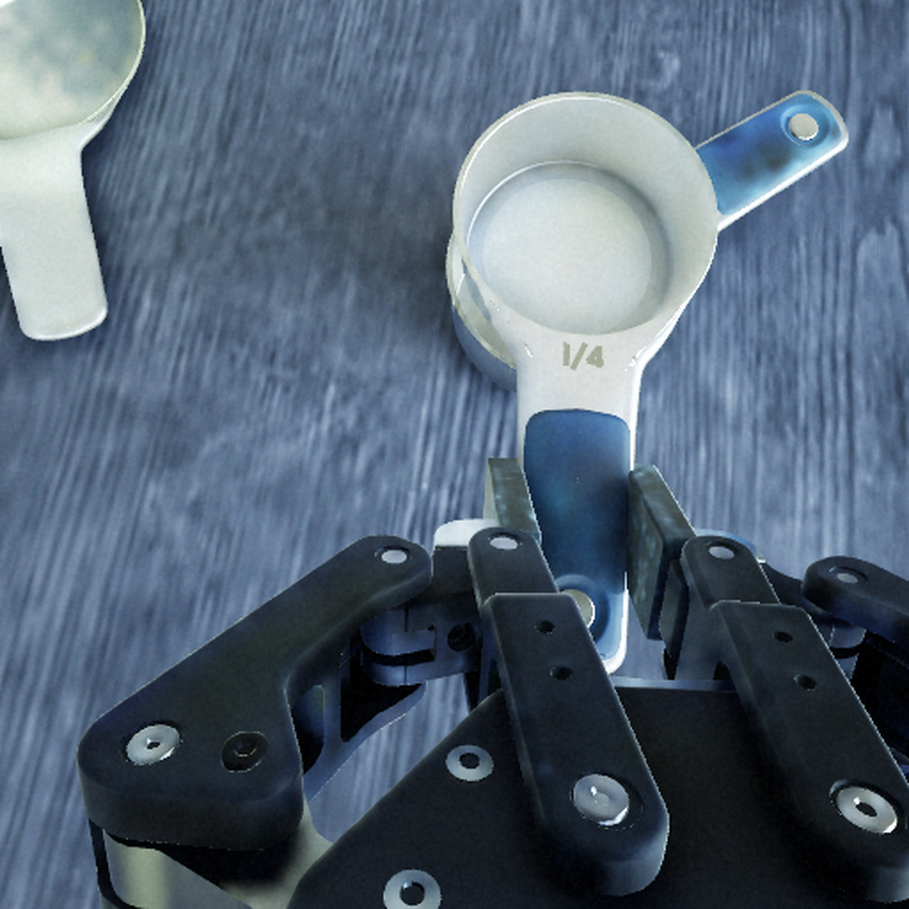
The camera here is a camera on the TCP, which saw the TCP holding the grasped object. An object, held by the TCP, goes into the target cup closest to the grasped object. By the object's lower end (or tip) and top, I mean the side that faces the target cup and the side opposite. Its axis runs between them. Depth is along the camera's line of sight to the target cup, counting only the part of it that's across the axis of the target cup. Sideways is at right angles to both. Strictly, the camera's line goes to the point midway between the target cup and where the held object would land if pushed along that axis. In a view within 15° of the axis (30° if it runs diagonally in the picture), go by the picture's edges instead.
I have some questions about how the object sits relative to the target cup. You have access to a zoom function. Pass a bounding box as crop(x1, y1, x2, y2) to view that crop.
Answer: crop(340, 100, 760, 520)
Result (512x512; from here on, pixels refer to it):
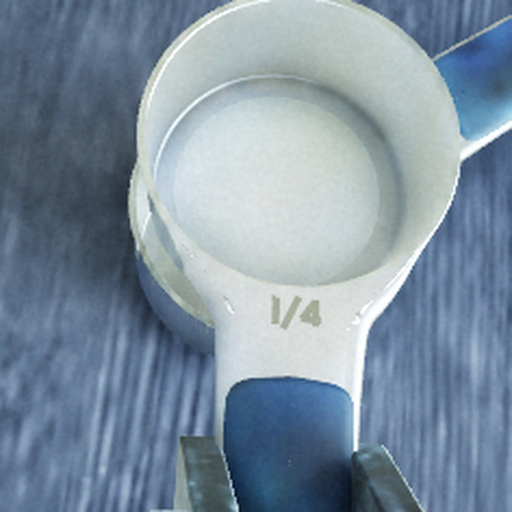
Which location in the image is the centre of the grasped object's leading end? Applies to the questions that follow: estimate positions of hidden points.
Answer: x=276, y=193
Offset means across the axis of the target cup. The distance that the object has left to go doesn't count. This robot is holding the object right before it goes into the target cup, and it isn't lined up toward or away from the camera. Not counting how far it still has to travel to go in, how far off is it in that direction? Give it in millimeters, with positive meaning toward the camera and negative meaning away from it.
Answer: +5 mm
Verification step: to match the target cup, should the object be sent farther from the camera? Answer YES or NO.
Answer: YES
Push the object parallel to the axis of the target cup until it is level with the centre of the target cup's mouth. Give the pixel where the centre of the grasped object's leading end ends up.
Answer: x=261, y=224
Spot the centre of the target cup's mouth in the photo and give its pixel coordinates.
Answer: x=273, y=207
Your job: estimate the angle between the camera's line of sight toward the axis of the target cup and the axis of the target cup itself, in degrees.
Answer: 30°
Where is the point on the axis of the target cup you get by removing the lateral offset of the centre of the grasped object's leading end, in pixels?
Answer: x=288, y=175
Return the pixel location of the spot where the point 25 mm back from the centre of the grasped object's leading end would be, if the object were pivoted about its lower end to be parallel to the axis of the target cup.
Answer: x=307, y=129
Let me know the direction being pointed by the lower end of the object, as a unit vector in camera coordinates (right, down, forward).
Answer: [-0.03, 0.16, 0.99]
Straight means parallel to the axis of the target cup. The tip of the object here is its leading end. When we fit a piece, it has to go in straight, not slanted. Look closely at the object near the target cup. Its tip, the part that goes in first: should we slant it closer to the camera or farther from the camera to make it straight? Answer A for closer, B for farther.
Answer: A
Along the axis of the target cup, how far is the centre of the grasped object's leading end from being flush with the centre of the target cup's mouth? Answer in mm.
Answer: 15 mm
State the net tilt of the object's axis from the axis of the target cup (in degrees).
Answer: 5°
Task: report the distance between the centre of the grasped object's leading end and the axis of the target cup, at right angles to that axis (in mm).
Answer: 5 mm
